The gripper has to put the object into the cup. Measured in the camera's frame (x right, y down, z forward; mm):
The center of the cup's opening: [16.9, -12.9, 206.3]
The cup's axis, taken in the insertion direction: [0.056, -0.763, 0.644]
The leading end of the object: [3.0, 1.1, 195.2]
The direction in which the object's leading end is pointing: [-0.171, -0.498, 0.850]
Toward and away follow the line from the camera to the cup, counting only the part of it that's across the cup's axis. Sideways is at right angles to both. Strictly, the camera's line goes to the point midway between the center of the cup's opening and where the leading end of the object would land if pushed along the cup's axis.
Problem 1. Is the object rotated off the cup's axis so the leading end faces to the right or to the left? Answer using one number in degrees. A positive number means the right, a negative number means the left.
-13

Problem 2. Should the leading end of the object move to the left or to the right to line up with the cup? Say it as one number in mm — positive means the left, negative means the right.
-12.9

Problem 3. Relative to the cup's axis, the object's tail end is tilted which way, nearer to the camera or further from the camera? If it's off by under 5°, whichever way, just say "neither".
nearer
